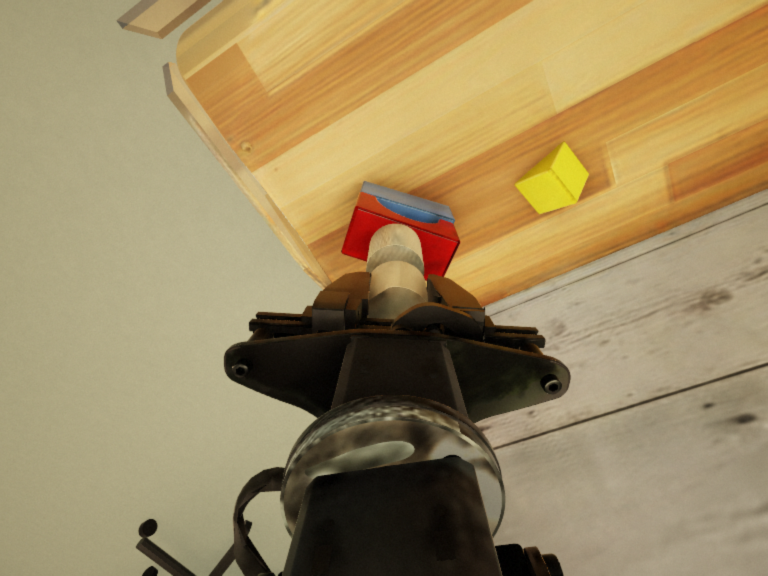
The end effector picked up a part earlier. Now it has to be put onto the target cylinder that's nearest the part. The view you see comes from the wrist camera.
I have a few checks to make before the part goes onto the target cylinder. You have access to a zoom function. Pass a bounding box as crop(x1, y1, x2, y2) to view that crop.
crop(330, 230, 450, 350)
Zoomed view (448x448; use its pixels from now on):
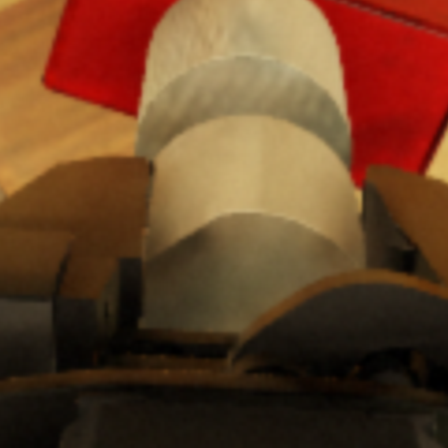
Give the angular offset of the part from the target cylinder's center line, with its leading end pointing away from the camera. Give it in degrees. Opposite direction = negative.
5
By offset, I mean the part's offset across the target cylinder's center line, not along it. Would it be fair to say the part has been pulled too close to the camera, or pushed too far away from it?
pushed
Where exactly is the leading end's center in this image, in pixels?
(247, 218)
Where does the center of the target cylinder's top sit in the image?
(243, 157)
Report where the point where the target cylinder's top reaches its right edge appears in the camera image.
(353, 156)
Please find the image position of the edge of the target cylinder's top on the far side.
(243, 252)
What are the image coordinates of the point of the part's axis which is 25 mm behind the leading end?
(246, 312)
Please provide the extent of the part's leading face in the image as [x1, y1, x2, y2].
[135, 113, 358, 316]
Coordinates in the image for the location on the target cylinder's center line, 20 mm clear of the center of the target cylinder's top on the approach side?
(242, 234)
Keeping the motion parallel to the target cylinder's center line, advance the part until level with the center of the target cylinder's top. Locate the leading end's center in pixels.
(246, 191)
